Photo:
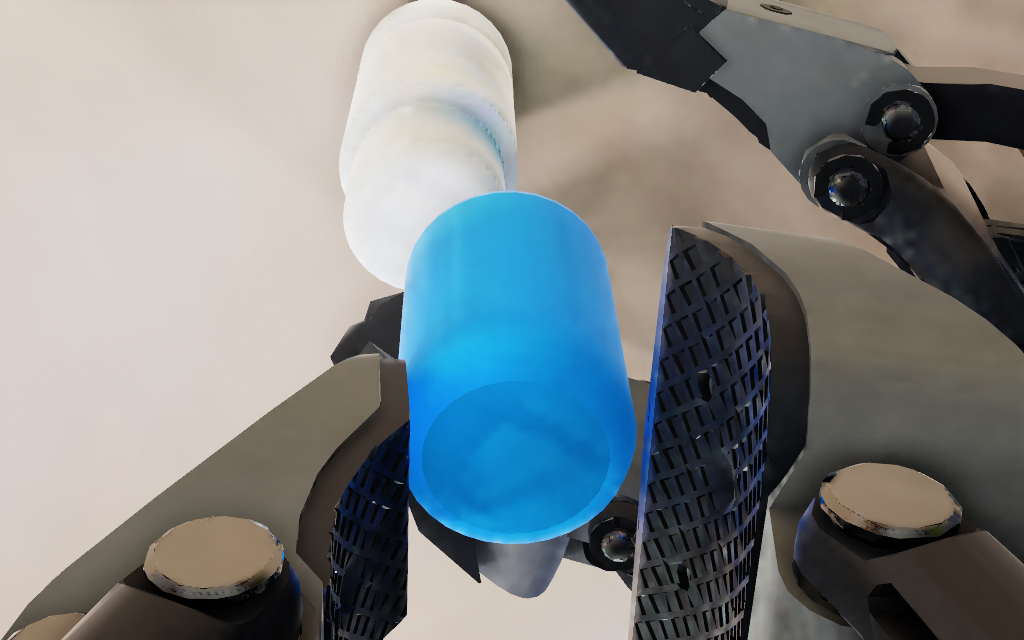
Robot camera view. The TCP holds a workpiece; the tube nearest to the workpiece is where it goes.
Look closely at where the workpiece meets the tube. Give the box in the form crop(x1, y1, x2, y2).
crop(270, 80, 740, 550)
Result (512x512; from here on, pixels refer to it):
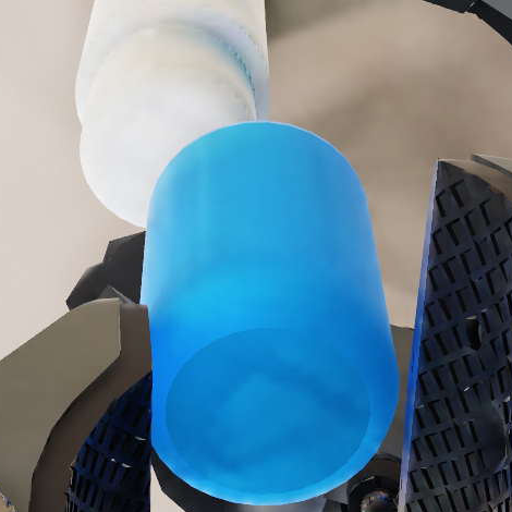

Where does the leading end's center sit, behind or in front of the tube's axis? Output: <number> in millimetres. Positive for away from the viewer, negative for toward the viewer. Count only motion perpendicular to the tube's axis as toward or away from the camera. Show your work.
Leading end at (258,221), tube at (168,157)
Gap along the axis ≈ 16.6 mm
Pushed straight on, it lands at (255,154)
Its miss has a component of 4.2 px toward the viewer
Scale that way ≈ 7.36 px/mm
Offset = 4.2 / 7.36 = 0.6 mm
Final answer: -0.6

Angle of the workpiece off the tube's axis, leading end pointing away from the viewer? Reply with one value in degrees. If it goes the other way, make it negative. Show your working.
If it were straight, the workpiece would be seen about 29° from end-on
It's seen about 28° from end-on
Its rear end leans 29 - 28 = 1° toward the viewer, so its leading end points away from the viewer
Final answer: +1

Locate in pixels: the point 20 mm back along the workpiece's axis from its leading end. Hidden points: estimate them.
(263,317)

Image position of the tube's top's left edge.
(78,156)

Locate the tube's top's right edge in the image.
(259,159)

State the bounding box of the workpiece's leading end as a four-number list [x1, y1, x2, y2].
[148, 120, 368, 314]

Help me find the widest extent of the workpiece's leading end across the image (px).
221

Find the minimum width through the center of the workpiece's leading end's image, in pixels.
194

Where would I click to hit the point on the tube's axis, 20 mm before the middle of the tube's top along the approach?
(162,239)
